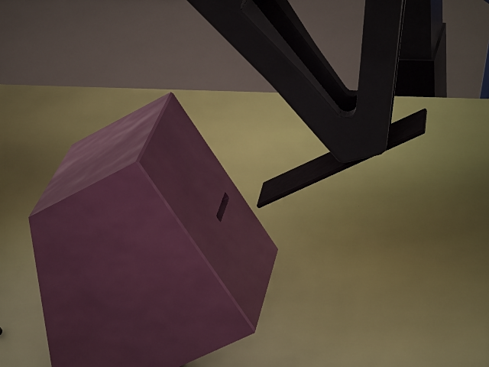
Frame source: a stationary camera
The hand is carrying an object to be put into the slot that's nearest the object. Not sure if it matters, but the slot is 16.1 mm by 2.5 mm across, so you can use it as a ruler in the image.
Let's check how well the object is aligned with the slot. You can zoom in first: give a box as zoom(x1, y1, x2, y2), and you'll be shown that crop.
zoom(180, 80, 390, 290)
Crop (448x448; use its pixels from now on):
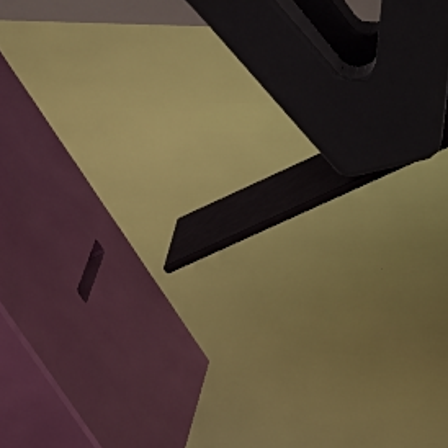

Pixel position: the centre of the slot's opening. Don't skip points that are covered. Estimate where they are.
(91, 270)

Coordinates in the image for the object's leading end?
(171, 246)

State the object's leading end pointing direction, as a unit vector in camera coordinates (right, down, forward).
[-0.85, 0.39, 0.36]

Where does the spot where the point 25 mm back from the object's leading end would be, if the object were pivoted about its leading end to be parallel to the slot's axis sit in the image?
(317, 175)

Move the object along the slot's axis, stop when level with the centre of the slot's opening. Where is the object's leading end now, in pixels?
(122, 270)

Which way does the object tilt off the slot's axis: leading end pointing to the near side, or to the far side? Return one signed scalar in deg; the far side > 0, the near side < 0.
-0.2

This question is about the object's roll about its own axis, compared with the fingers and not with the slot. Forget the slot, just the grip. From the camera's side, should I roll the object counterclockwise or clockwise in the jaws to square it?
clockwise

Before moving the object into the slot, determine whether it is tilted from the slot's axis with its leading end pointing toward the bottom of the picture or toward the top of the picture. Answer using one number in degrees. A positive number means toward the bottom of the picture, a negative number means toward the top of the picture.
-1.4

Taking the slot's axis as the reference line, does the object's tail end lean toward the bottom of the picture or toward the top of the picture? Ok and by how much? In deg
down, 1.4°

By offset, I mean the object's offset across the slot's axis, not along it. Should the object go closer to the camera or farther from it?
Closer

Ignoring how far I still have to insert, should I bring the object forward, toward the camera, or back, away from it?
I should bring it forward.
